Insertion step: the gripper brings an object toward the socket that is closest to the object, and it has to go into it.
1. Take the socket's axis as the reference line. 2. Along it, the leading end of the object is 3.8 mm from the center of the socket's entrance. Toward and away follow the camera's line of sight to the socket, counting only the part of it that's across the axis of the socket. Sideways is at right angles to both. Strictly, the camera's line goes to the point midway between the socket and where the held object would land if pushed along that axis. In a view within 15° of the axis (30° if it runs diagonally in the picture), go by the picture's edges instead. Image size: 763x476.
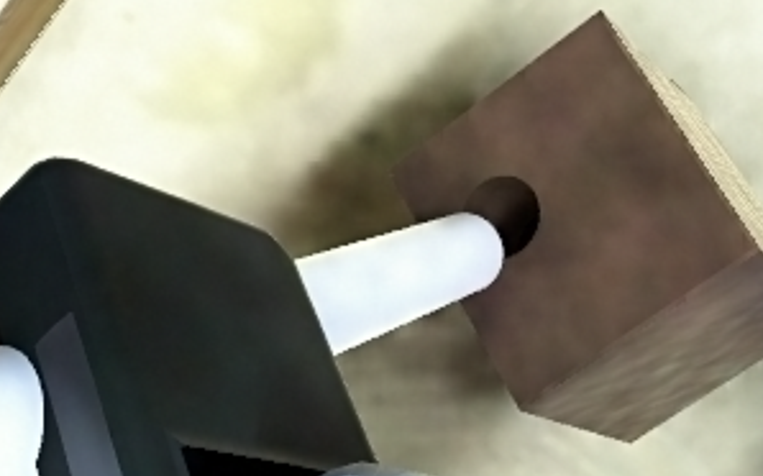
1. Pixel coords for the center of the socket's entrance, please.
(500, 217)
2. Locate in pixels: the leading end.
(469, 251)
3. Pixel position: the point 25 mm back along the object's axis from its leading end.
(374, 286)
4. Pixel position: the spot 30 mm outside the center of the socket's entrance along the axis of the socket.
(359, 137)
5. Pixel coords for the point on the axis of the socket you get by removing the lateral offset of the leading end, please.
(485, 208)
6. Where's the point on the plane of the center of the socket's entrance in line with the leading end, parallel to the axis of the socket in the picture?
(484, 258)
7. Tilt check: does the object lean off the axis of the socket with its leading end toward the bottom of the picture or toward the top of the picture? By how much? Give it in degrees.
14° up
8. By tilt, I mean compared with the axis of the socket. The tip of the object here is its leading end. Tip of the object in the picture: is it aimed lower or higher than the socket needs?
higher
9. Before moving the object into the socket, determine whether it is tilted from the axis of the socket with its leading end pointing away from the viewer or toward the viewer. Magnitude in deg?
14° away
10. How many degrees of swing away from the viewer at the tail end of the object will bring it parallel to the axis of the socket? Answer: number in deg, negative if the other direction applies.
14
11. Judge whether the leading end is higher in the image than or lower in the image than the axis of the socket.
lower
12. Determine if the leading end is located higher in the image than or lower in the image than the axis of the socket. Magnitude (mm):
4.6 mm lower
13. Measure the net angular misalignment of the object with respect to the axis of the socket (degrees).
20
